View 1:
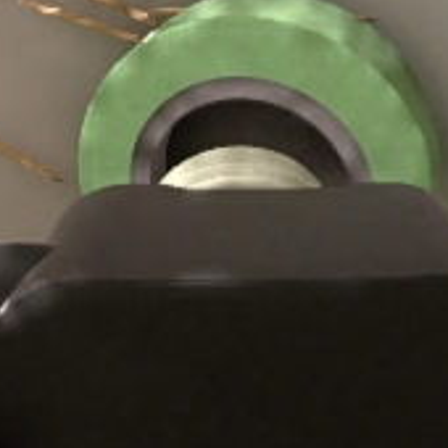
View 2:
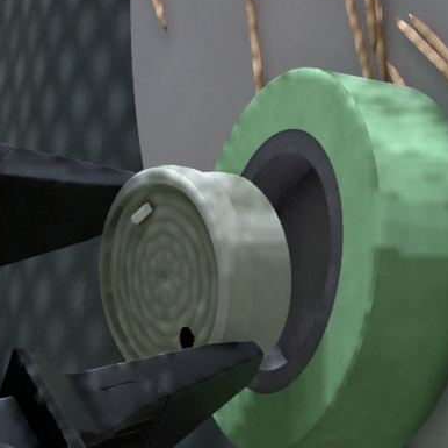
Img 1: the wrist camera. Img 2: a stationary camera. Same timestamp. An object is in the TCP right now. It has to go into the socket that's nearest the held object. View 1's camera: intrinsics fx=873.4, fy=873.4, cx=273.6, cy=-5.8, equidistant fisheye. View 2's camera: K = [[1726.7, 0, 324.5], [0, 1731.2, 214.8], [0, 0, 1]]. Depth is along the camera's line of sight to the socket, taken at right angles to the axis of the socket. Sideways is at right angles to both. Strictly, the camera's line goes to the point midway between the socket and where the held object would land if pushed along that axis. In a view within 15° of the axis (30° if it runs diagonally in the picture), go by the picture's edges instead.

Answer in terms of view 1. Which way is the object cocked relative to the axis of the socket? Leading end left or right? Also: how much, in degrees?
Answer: Left, 14°
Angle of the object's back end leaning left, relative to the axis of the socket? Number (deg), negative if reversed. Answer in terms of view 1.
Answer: -14
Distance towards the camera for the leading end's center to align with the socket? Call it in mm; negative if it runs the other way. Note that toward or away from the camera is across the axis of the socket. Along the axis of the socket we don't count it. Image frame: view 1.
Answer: 4.8
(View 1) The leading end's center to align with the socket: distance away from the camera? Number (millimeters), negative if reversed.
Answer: -4.8
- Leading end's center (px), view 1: (239, 233)
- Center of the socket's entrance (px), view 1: (248, 195)
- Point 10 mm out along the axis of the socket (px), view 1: (239, 214)
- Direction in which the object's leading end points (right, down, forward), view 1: [-0.06, -0.25, 0.97]
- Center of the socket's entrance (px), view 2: (275, 260)
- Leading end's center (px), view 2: (228, 271)
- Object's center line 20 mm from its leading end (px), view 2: (158, 278)
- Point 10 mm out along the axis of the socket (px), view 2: (237, 255)
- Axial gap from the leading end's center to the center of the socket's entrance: 10.2 mm
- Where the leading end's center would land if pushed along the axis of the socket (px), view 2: (266, 276)
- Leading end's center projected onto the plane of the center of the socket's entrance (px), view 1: (249, 213)
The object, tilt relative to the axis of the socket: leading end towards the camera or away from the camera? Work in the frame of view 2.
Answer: Away
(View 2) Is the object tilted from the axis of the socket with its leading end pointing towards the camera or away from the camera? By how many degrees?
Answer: Away, 12°
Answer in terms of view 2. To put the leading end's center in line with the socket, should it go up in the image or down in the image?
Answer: Up
